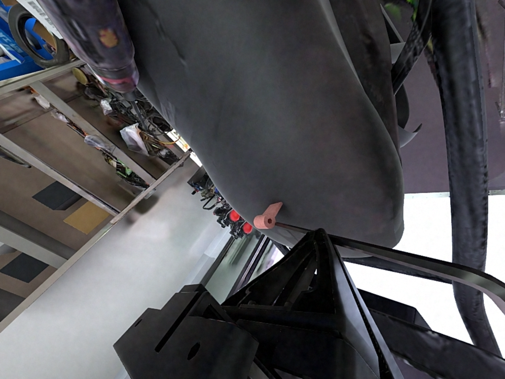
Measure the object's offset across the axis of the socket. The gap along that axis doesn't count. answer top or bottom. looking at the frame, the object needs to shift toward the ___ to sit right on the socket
top
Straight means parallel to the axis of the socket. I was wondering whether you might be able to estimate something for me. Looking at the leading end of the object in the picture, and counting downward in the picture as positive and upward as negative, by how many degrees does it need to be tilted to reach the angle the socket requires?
+7°
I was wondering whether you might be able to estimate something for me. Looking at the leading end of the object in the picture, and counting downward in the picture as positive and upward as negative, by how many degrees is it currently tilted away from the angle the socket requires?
-7°
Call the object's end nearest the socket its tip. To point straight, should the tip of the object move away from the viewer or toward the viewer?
toward
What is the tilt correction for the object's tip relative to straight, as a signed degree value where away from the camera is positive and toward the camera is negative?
-14°
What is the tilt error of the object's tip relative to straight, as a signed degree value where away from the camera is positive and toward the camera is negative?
+14°
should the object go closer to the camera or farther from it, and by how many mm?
closer to the camera, 8.1 mm
